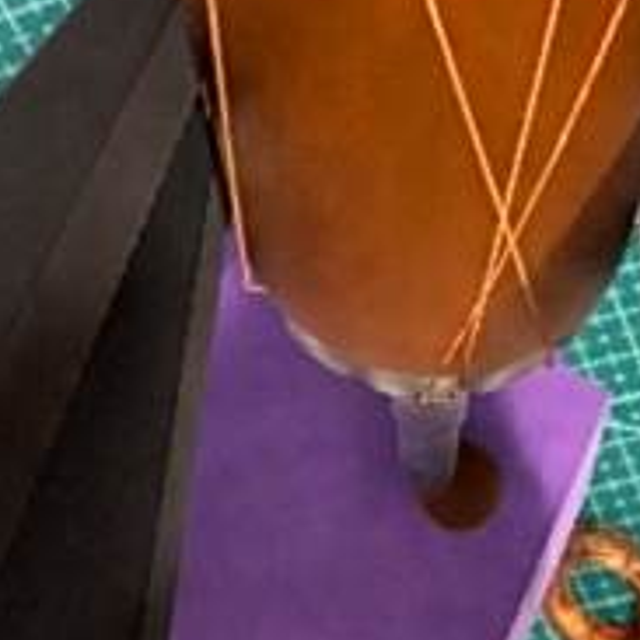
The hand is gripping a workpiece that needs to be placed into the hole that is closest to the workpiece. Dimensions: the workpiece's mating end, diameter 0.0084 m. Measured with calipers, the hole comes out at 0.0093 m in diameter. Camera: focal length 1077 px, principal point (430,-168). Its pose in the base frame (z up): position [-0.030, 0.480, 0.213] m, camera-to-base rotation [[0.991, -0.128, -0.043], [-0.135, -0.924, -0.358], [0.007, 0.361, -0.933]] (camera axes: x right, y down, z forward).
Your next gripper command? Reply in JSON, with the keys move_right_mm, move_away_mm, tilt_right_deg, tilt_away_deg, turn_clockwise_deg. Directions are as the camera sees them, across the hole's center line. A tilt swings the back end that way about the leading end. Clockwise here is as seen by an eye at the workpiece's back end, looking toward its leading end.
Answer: {"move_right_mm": 3.7, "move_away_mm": -1.7, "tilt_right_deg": 0, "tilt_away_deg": 1, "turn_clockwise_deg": 0}
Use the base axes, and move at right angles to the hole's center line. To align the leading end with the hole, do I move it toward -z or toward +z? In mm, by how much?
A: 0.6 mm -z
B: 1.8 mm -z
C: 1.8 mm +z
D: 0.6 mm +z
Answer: C
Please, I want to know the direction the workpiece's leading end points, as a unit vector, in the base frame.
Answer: [-0.14, -0.94, -0.32]
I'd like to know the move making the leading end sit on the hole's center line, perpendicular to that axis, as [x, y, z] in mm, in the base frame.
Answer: [3.4, -1.1, 1.8]
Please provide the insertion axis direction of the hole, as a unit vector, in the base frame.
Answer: [-0.14, -0.94, -0.30]
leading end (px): (427,463)
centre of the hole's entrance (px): (458,484)
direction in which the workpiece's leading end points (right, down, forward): [-0.01, 0.77, 0.64]
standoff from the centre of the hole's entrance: 0.6 mm
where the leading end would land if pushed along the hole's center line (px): (427,465)
